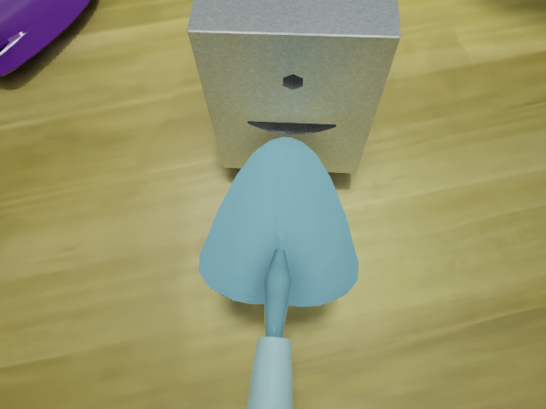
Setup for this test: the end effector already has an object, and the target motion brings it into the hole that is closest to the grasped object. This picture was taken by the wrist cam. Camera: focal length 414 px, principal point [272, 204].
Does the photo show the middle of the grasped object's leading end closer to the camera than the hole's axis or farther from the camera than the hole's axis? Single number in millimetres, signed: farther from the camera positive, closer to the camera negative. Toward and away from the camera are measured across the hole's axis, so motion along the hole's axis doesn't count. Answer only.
-2

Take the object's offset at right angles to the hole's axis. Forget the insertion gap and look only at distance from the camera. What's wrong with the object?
Too close to the camera.
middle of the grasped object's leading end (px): [286, 137]
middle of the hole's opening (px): [291, 128]
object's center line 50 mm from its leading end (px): [281, 223]
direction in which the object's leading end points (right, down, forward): [0.06, -0.91, 0.42]
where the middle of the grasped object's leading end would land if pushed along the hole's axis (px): [286, 126]
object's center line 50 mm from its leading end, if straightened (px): [281, 223]
